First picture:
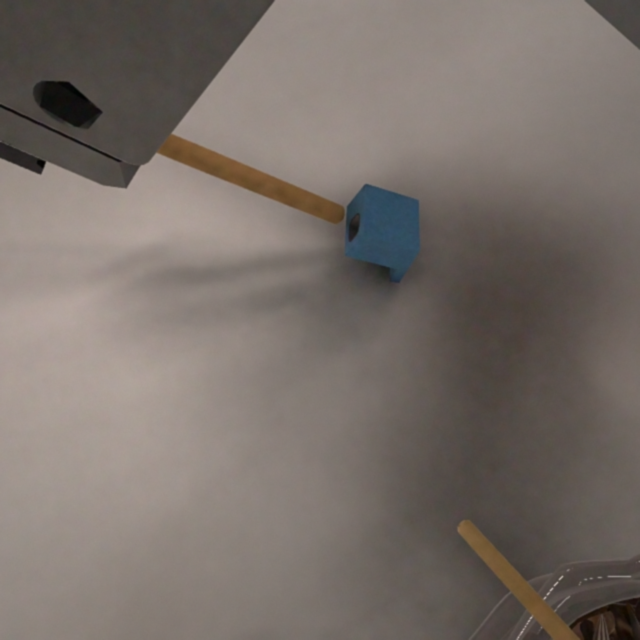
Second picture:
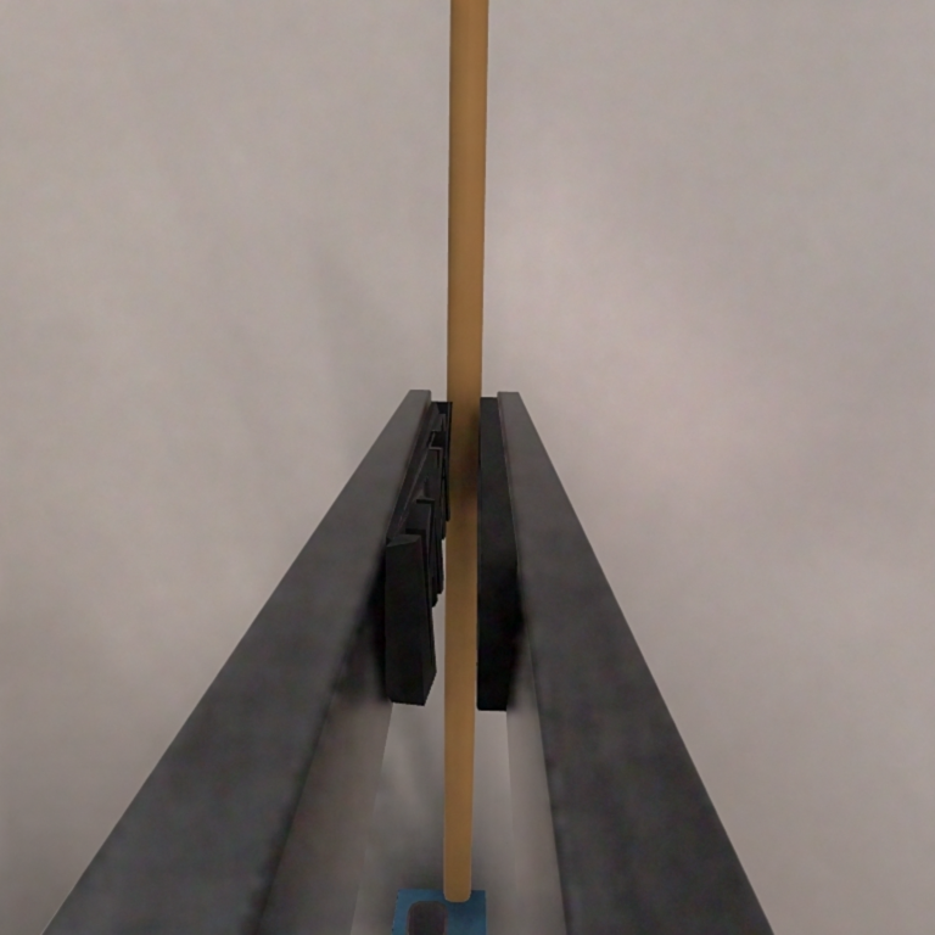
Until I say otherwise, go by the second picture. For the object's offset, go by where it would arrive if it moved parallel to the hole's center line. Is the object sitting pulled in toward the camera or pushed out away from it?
Pushed out away from the camera, 4.9 mm.

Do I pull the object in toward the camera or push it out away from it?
Pull it in toward the camera, 4.9 mm.

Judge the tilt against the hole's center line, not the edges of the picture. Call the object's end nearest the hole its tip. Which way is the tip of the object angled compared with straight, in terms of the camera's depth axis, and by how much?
Away from the camera, 9°

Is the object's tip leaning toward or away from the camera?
It's leaning away from the camera.

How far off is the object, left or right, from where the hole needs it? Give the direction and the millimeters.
7.8 mm right

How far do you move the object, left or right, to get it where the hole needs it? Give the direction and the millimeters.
7.8 mm left

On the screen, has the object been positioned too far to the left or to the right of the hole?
It has been positioned too far to the right.
